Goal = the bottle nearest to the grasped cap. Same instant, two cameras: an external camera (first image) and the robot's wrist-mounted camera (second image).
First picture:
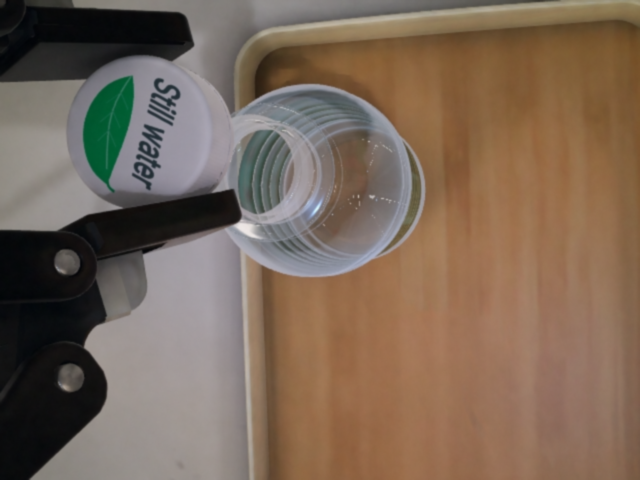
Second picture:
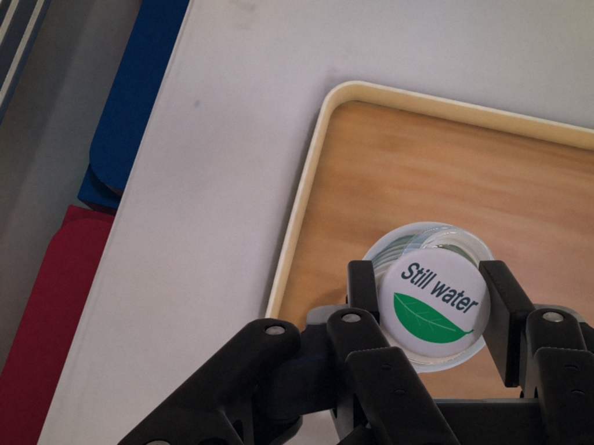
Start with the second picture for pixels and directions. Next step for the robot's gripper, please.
Tilt the grasped cap's back end 2.8° down in the image, pivoting on its leading end. Move the grasped cap 10.7 mm right and 14.4 mm up in the image. Then guide it straight on.
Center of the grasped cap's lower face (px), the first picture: (163, 139)
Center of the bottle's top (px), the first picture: (247, 168)
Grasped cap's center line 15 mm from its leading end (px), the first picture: (137, 132)
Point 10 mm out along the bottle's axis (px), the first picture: (234, 166)
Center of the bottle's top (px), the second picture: (455, 267)
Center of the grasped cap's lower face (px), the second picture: (427, 309)
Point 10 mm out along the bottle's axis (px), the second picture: (460, 261)
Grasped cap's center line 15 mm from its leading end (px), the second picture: (434, 301)
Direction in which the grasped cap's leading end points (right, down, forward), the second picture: [0.05, 0.28, 0.96]
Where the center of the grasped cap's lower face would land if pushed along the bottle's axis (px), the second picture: (423, 312)
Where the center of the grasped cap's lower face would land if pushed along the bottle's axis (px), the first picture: (178, 143)
